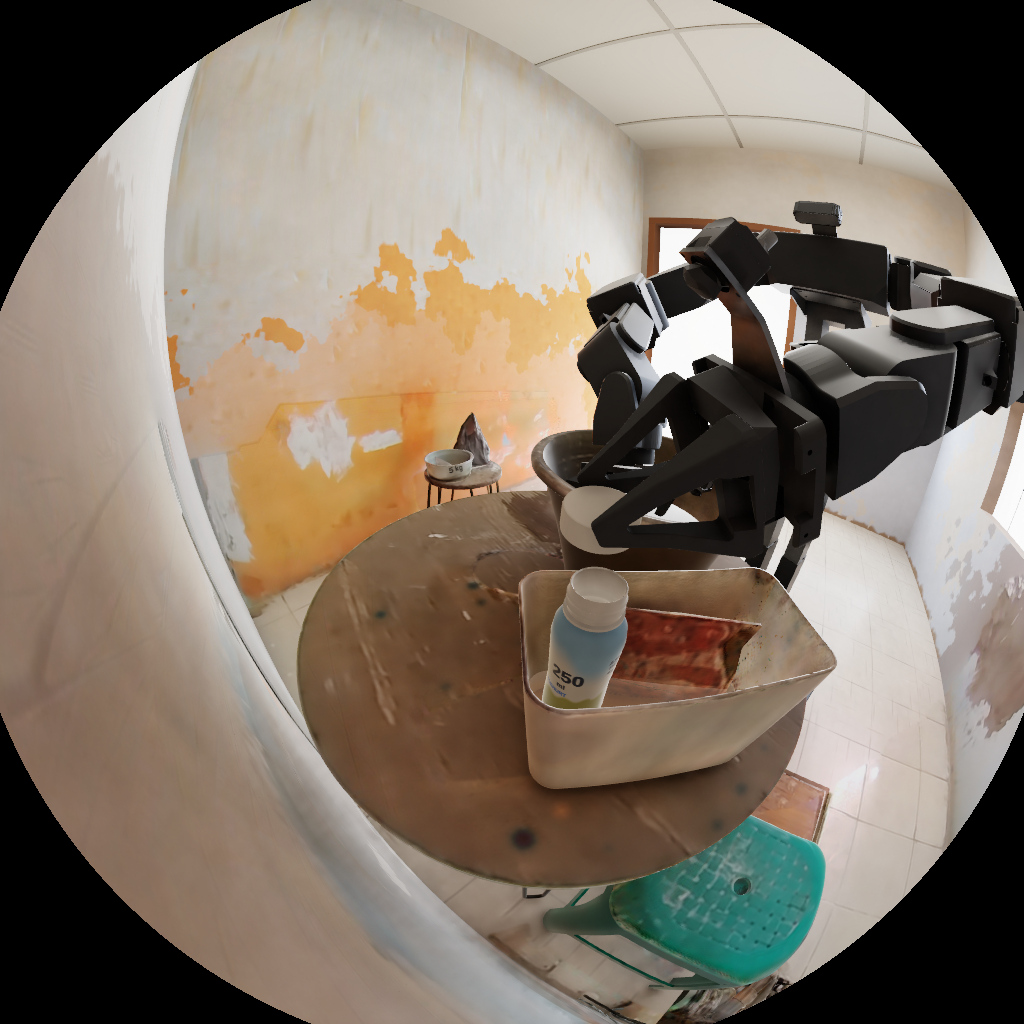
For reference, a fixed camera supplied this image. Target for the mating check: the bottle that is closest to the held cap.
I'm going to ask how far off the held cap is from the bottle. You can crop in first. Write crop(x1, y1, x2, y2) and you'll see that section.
crop(530, 490, 690, 650)
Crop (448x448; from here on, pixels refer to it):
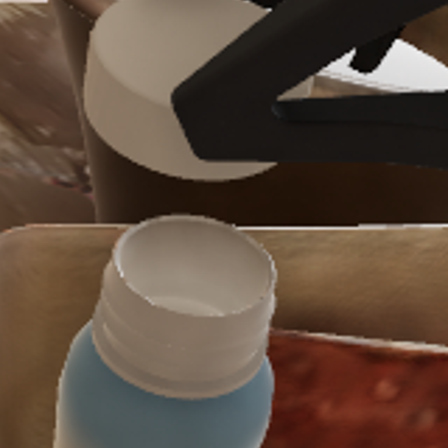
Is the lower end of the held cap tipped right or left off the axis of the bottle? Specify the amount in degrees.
left, 2°
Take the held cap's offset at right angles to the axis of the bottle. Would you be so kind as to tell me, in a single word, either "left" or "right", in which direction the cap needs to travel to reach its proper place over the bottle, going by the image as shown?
right
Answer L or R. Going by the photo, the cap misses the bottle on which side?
L
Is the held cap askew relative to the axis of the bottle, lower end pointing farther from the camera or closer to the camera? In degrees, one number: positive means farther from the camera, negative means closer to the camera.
7
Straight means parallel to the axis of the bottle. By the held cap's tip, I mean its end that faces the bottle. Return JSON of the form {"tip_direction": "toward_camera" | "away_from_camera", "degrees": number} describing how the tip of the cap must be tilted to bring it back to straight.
{"tip_direction": "toward_camera", "degrees": 7}
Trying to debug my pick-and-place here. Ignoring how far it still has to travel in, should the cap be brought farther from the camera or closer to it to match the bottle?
Farther
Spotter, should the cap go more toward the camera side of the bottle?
No
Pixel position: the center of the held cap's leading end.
[191, 107]
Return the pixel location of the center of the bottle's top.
[195, 262]
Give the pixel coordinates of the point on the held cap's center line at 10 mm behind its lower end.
[200, 63]
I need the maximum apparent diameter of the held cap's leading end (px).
218 px
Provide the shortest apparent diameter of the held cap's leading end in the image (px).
132 px
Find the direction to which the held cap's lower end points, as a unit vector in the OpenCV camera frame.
[-0.02, 0.81, 0.58]
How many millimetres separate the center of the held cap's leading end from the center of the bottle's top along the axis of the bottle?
37 mm
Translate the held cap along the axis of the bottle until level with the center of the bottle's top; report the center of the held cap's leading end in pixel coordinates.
[164, 263]
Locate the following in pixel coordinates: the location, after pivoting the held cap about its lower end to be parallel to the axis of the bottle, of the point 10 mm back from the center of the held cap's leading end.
[199, 59]
